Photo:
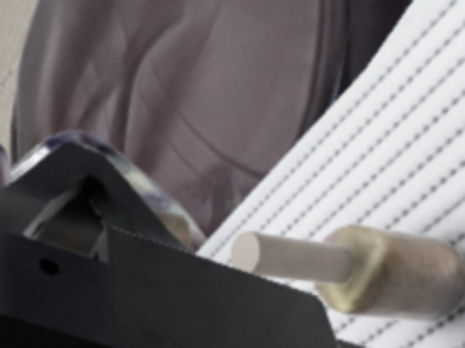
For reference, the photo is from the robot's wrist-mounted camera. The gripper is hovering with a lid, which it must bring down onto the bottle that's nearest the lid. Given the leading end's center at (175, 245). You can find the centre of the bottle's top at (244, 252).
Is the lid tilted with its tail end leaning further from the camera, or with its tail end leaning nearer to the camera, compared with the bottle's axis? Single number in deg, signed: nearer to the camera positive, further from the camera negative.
-5
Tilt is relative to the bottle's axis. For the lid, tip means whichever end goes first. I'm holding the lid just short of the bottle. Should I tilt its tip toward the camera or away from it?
Away from the camera.
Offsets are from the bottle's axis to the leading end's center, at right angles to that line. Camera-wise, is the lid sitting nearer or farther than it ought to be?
nearer
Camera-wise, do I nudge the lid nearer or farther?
farther
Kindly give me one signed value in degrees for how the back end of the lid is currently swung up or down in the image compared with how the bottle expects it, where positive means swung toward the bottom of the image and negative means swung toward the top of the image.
-5°
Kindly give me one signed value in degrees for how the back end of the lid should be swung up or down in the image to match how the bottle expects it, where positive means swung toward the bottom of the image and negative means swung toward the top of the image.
+5°
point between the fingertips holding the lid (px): (66, 190)
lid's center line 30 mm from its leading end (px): (66, 221)
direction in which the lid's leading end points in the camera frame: [0.92, 0.20, 0.32]
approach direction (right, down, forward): [0.90, 0.12, 0.41]
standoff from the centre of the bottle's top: 25.7 mm
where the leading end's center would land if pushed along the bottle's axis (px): (256, 255)
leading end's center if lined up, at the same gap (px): (164, 242)
